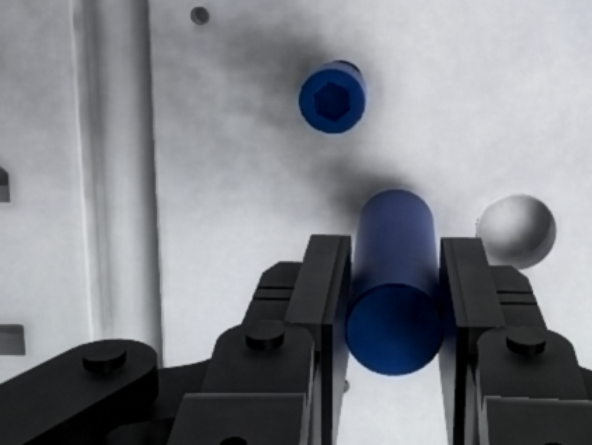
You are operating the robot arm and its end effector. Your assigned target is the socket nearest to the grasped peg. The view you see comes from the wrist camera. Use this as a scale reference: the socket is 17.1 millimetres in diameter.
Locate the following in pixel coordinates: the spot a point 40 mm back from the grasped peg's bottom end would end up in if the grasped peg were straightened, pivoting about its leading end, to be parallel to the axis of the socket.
[391, 308]
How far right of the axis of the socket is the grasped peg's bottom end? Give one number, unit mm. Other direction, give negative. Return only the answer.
-25.1
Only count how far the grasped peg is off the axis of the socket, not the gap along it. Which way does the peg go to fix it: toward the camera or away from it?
Away from the camera, 6.2 mm.
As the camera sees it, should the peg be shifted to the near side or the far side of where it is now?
the far side
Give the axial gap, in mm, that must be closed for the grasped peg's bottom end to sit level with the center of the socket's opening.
3.1 mm
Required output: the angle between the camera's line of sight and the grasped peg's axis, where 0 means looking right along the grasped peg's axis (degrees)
20°
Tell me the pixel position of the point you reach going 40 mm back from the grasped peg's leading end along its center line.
[394, 306]
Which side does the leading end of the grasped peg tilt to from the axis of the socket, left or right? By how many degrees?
left, 1°
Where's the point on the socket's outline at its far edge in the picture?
[520, 269]
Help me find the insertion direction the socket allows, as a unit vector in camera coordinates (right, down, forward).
[0.01, -0.22, 0.97]
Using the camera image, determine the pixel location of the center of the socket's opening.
[515, 232]
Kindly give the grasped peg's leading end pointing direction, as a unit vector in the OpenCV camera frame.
[0.00, -0.22, 0.98]
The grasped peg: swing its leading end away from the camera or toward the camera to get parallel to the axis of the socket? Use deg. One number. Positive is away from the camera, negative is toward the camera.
0
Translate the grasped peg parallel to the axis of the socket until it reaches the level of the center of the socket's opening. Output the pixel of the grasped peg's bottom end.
[396, 219]
